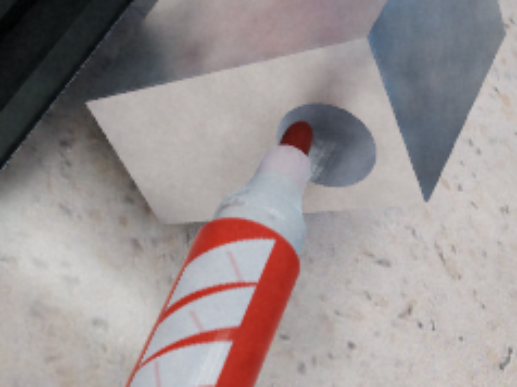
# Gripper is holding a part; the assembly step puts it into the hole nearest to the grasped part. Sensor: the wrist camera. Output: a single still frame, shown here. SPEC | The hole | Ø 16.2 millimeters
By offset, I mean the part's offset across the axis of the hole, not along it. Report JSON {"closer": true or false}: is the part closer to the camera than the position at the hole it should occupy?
{"closer": true}
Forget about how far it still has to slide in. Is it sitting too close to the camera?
Yes
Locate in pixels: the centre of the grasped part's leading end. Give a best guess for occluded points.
(304, 124)
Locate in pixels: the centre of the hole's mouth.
(325, 147)
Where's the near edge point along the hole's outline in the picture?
(346, 110)
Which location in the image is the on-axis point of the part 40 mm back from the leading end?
(213, 333)
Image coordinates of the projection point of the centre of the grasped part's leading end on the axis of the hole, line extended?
(321, 153)
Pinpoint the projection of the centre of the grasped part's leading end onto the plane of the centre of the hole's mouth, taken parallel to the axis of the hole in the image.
(308, 117)
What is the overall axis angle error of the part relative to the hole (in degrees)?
5°
